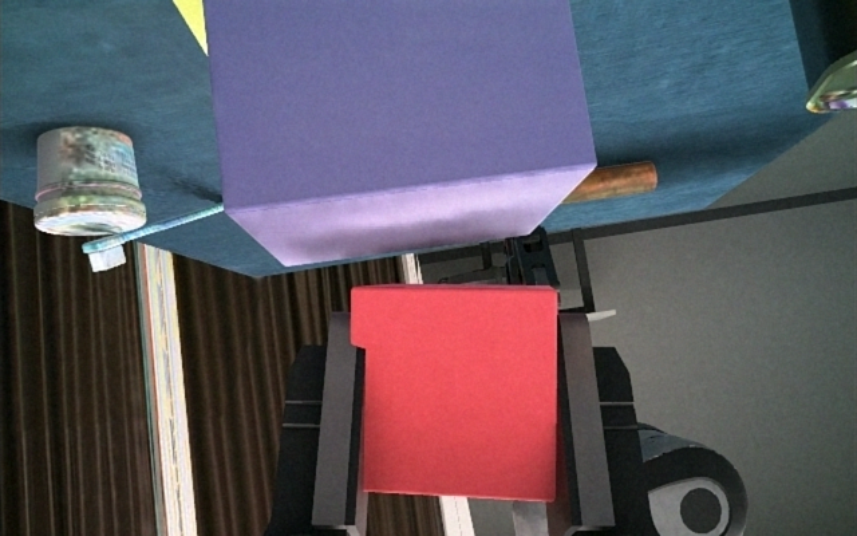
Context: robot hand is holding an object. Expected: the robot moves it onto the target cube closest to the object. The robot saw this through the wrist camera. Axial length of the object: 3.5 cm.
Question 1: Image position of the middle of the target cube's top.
(410, 227)
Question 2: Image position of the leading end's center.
(461, 286)
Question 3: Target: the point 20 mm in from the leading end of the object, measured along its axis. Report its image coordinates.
(460, 389)
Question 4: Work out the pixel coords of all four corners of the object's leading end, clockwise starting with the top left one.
(349, 286), (390, 283), (551, 285), (557, 289)
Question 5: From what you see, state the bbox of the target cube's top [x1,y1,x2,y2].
[221, 166, 601, 267]
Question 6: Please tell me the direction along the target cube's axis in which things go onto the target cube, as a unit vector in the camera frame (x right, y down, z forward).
[-0.14, -0.98, 0.13]
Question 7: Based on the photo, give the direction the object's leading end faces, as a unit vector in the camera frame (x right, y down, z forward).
[0.01, -1.00, 0.00]
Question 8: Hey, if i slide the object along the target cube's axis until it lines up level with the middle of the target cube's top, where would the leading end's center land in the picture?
(455, 240)
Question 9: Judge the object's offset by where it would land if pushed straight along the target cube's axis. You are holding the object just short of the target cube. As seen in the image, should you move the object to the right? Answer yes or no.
No
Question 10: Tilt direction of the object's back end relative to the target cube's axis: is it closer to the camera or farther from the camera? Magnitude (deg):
7° farther
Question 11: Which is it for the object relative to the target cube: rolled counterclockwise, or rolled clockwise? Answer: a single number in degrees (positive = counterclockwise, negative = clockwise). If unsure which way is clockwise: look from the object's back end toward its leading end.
11
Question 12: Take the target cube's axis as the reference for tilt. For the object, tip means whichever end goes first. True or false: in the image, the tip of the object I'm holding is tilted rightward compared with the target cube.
True
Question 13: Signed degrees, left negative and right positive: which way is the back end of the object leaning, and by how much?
-9°
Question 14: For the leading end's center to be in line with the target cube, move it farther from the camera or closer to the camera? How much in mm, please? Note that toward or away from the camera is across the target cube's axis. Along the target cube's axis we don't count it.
20 mm closer
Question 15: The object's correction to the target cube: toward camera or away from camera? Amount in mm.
Toward camera, 20 mm.
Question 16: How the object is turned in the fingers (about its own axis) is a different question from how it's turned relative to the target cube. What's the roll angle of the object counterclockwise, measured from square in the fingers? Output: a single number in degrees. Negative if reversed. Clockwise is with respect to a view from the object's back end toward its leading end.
9
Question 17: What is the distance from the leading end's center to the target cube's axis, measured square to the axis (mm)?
21
